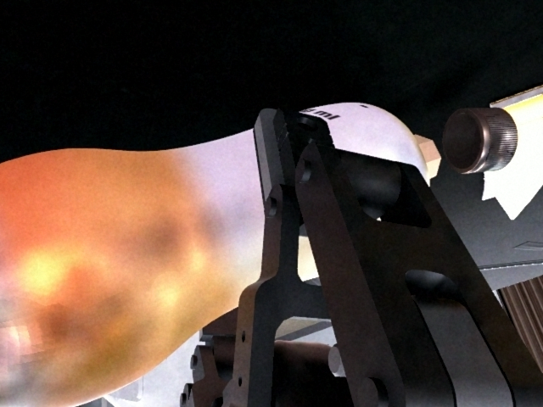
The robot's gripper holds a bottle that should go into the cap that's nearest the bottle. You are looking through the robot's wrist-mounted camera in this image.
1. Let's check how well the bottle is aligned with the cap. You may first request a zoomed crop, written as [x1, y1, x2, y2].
[400, 80, 530, 210]
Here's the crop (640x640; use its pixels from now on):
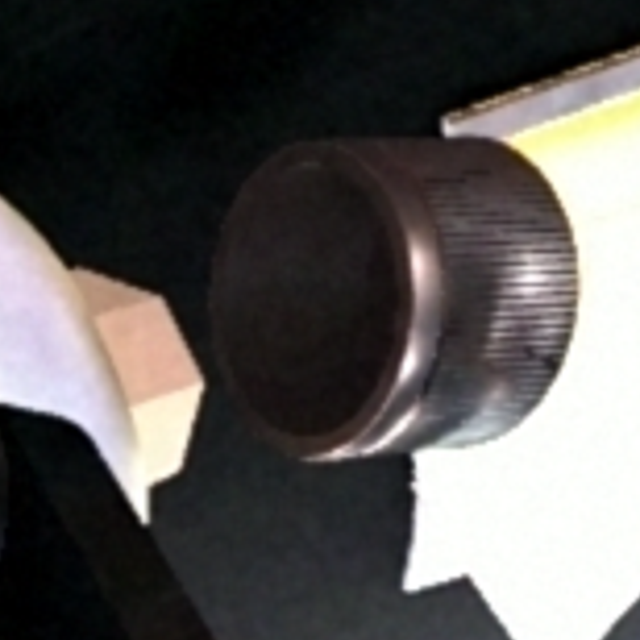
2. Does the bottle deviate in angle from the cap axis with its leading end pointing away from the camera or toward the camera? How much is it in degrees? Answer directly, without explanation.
Away, 26 deg
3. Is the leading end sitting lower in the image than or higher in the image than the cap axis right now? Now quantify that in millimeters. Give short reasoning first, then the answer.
Leading end at [92, 387], cap at [305, 301]
Gap along the axis ≈ 11.2 mm
Pushed straight in, it lands at [187, 383]
Its miss has a component of 75.8 px down in the image
Scale that way ≈ 9.9 px/mm
Offset = 75.8 / 9.9 = 7.7 mm
So: Lower, 7.7 mm
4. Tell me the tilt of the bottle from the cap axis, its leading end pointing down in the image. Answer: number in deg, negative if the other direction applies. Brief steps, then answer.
Leading end at [92, 387]
10 mm back along its center line: [38, 405]
If it were straight, that would be at [6, 392]
The difference has a component of 13.3 px down in the image
At about 9.75 px/mm, that's 13.3 / 9.75 = 1.4 mm
Its back end leans asin(1.4 / 10) = 8° that way, so its leading end points up in the image
So: -8
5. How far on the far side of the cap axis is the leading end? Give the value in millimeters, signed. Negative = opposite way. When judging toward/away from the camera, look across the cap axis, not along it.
19.6
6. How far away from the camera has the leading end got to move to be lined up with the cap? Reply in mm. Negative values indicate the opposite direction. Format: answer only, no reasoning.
-19.6
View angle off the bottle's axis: 33 deg
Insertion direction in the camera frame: [0.97, -0.07, 0.24]
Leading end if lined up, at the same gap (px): [203, 305]
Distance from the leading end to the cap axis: 21.1 mm
